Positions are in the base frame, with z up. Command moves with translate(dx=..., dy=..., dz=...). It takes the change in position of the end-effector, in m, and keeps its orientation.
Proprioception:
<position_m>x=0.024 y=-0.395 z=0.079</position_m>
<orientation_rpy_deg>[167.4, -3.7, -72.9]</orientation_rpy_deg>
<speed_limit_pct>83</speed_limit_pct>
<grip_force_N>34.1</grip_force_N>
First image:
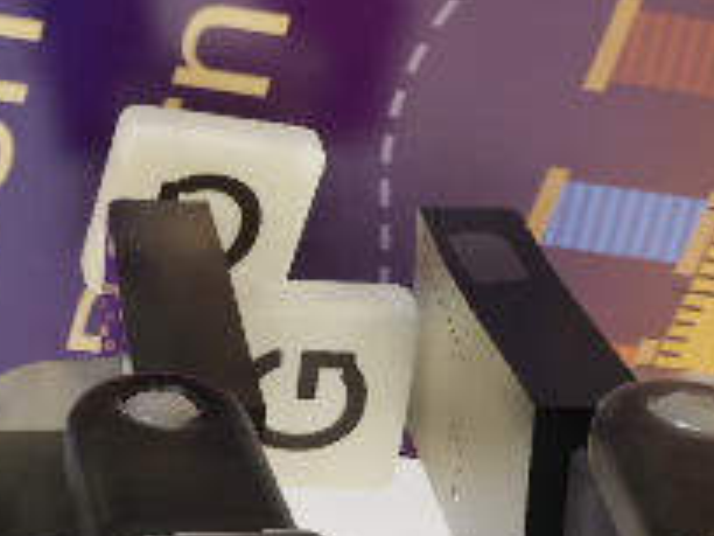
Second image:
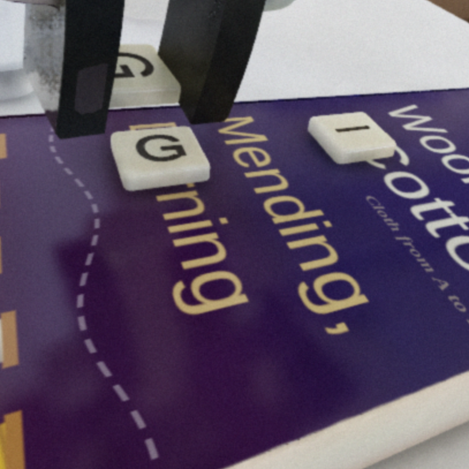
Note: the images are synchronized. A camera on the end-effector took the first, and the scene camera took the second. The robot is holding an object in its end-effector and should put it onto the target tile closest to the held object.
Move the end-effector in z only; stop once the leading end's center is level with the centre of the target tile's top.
translate(dx=0.000, dy=0.000, dz=-0.015)
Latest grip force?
34.1 N
